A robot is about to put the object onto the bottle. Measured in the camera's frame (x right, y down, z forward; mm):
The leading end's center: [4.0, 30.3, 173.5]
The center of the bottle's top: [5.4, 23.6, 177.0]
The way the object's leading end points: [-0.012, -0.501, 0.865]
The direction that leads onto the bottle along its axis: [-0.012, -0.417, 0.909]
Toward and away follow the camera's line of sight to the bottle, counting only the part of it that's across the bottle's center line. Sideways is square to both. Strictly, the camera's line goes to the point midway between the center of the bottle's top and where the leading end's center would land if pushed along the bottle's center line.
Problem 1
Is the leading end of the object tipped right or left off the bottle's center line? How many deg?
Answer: 0°
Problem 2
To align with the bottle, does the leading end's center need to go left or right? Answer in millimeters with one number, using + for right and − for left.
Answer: 2
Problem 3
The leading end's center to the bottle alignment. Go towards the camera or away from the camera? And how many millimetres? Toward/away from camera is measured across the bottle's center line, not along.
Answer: towards, 4 mm
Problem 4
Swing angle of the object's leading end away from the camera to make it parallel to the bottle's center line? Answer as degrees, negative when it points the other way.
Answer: 5
